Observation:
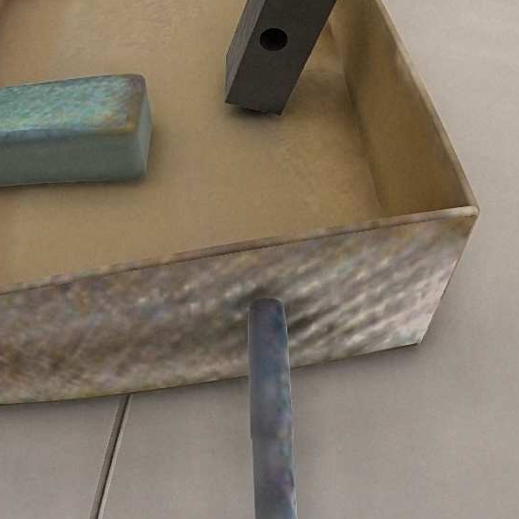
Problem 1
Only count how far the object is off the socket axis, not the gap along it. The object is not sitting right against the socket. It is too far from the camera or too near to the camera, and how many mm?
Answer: Too far from the camera, by 4.2 mm.

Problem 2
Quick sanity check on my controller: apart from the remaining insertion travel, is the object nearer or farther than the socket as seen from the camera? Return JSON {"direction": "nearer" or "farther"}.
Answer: {"direction": "farther"}

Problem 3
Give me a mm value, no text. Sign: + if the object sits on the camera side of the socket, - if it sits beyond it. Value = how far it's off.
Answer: -4.2

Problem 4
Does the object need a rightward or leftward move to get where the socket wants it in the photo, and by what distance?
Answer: Rightward, 7.7 mm

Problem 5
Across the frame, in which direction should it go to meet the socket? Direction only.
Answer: right

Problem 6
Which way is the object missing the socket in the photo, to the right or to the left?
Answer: It's missing it to the left.
